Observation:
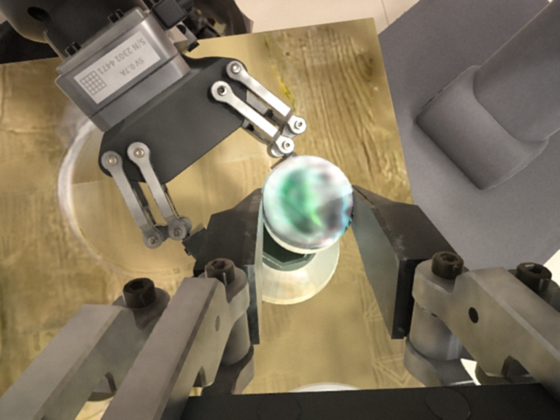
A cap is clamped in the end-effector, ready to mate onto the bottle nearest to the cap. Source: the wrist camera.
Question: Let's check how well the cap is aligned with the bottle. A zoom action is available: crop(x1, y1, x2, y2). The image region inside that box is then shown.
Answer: crop(180, 130, 380, 330)
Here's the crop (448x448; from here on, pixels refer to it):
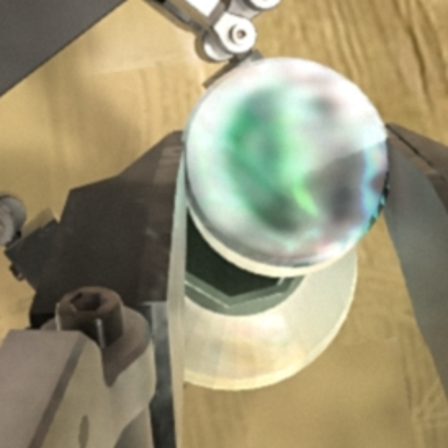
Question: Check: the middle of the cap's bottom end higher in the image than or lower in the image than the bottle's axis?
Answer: Higher
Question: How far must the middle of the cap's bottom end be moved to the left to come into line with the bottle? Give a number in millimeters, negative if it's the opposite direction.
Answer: 6
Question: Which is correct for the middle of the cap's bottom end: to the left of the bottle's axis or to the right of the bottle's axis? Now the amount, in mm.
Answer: Right, 6 mm
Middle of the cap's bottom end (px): [280, 179]
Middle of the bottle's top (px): [239, 229]
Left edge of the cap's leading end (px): [182, 179]
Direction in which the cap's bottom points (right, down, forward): [0.00, 0.21, 0.98]
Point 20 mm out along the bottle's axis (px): [245, 216]
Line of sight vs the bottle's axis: 6 degrees
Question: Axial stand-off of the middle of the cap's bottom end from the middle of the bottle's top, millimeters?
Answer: Unclear when looking along the axis: roughly 4 to 20 mm. A look from the side would help.
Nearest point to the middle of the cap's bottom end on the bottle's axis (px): [242, 224]
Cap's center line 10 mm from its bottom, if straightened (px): [286, 169]
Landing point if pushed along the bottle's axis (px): [275, 188]
